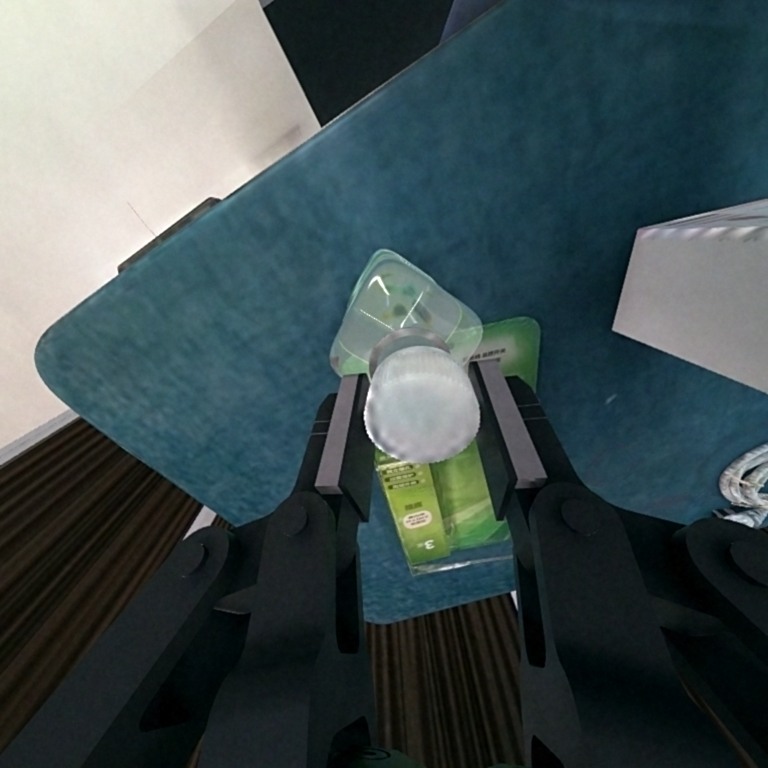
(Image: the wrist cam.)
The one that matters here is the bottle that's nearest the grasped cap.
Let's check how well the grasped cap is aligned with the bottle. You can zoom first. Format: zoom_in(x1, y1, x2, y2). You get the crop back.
zoom_in(340, 280, 520, 460)
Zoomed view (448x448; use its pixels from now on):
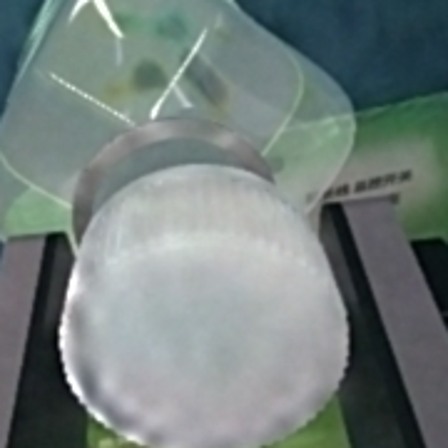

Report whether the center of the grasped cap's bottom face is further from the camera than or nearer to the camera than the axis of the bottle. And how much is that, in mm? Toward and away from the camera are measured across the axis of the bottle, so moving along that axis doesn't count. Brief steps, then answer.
Leading end at (197, 275), bottle at (175, 219)
Gap along the axis ≈ 16.3 mm
Pushed straight on, it lands at (181, 220)
Its miss has a component of 2.3 px further from the camera
Scale that way ≈ 5.75 px/mm
Offset = 2.3 / 5.75 = 0.4 mm
Answer: 0.4 mm further

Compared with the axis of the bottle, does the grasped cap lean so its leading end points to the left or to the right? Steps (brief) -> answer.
Leading end at (197, 275)
10 mm back along its center line: (199, 320)
If it were straight, that would be at (209, 319)
The difference has a component of 10.0 px to the left
At about 8.43 px/mm, that's 10.0 / 8.43 = 1.2 mm
Its tail end leans asin(1.2 / 10) = 7° that way, so its leading end points to the right
Answer: Right

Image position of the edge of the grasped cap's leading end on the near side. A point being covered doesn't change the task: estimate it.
(167, 167)

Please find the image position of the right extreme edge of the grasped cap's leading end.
(320, 250)

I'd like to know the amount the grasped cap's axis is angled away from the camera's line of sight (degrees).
32

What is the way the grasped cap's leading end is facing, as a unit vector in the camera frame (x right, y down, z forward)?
[0.08, -0.51, 0.85]

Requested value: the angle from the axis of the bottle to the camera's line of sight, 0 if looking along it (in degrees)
28

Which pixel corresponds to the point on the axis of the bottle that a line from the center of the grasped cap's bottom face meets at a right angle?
(190, 274)
